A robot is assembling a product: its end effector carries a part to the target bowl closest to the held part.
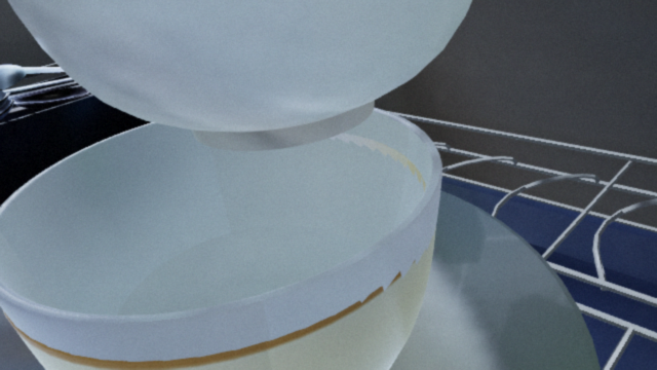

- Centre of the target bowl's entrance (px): [221, 173]
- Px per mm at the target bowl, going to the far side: 1.5
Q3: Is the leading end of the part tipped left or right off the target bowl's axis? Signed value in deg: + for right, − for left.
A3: -0.3
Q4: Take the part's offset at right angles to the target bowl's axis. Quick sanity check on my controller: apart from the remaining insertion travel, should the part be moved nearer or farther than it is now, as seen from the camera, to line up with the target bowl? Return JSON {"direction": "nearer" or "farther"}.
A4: {"direction": "nearer"}
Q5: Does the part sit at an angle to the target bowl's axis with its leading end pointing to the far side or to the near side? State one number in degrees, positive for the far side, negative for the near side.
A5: -0.3
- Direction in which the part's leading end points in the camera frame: [0.12, 0.89, 0.45]
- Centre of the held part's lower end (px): [283, 114]
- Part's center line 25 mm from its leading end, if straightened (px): [267, 19]
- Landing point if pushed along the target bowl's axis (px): [290, 149]
